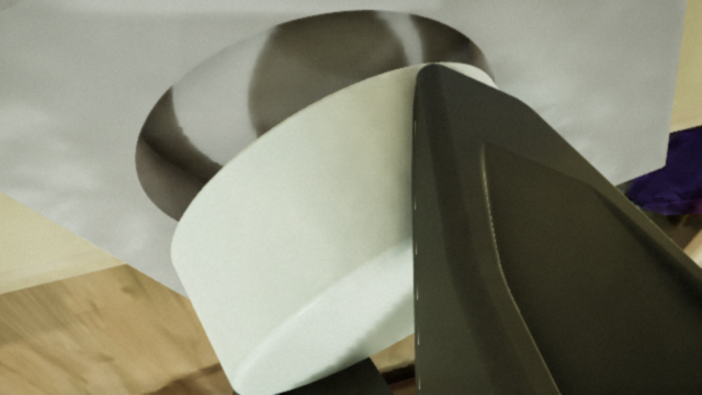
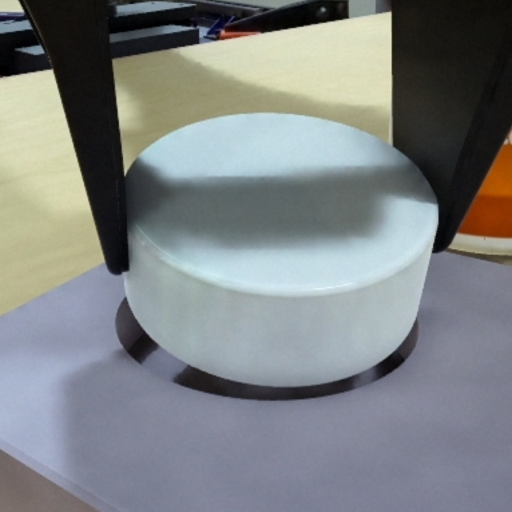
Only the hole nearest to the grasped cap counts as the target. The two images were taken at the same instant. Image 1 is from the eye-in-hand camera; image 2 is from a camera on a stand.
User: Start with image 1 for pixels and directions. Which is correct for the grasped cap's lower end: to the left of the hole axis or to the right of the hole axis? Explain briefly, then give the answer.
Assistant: Leading end at [340, 185], hole at [322, 147]
Gap along the axis ≈ 6.5 mm
Pushed straight in, it lands at [327, 143]
Its miss has a component of 5.8 px to the right
Scale that way ≈ 7.77 px/mm
Offset = 5.8 / 7.77 = 0.7 mm
Answer: right

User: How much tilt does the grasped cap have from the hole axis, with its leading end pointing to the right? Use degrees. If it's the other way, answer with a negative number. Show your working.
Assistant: Leading end at [340, 185]
10 mm back along its center line: [379, 252]
If it were straight, that would be at [361, 255]
The difference has a component of 19.0 px to the right
At about 8.47 px/mm, that's 19.0 / 8.47 = 2.2 mm
Its tail end leans asin(2.2 / 10) = 13° that way, so its leading end points to the left
Answer: -13

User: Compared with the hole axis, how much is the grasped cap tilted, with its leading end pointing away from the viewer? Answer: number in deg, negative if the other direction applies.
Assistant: -9

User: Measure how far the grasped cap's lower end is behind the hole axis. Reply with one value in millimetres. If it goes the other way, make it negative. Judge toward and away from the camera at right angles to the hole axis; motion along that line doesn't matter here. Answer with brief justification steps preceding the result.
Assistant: Image 1: leading end at [340, 185], hole at [322, 147]
Image 2: leading end at [266, 277], hole at [261, 313]
Let g be the gap along the axis, d the offset away from image 1's camera, and s the offset to the right in image 1
s ≈ 0.7 mm
In image 1 it looks 5.1 mm out along the axis: 0.83 g + 0.56 d = 5.1
In image 2 it looks 5.6 mm out along the axis: 0.88 g - 0.35 d - 0.33 s = 5.6
Solving: g = 6.4 mm, d = -0.4 mm
Answer: -0.4

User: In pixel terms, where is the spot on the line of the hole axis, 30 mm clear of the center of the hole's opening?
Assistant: [387, 368]

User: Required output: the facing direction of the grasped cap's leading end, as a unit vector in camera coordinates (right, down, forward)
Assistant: [-0.48, -0.81, 0.35]

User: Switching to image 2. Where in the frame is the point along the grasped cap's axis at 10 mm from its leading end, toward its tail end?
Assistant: [271, 225]

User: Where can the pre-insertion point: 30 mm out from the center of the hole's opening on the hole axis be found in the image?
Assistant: [260, 129]

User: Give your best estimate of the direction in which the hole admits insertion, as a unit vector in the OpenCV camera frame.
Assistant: [0.07, 0.93, 0.36]

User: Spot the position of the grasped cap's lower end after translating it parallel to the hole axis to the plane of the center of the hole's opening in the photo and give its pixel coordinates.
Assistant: [266, 314]
